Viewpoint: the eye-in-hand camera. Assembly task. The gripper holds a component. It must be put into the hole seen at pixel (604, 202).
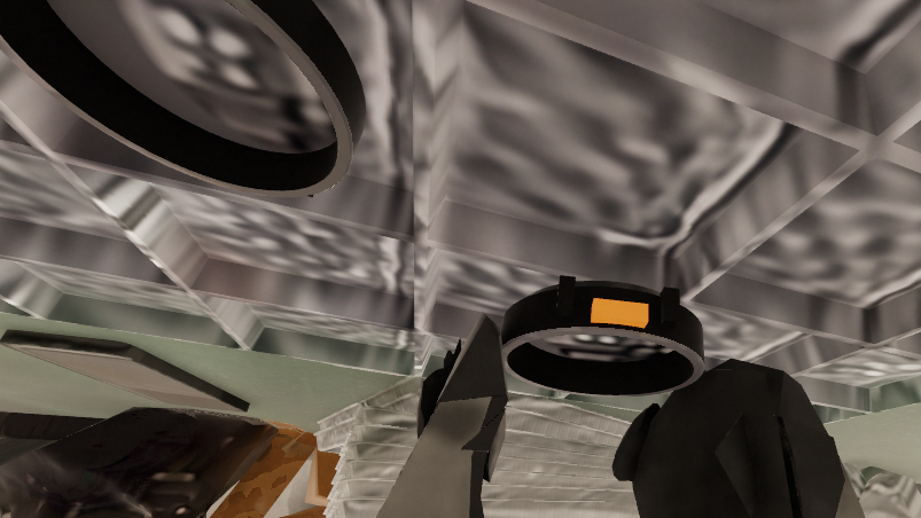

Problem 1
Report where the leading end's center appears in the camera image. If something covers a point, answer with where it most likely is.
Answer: (601, 323)

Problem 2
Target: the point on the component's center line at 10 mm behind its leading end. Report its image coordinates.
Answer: (599, 362)

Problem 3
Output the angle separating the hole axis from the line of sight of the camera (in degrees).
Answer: 49°

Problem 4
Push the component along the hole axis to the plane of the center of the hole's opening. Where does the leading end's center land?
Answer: (603, 277)

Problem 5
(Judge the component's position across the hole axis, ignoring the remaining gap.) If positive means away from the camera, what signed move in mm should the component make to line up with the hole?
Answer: -28.0 mm

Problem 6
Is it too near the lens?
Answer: No

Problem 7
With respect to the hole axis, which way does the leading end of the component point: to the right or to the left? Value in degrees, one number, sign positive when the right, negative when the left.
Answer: 0

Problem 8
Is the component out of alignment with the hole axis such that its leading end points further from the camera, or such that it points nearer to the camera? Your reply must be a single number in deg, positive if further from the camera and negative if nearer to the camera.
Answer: -1

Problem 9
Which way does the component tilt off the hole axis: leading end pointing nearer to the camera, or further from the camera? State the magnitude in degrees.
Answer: Nearer, 1°

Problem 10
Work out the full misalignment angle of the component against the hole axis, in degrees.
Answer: 1°
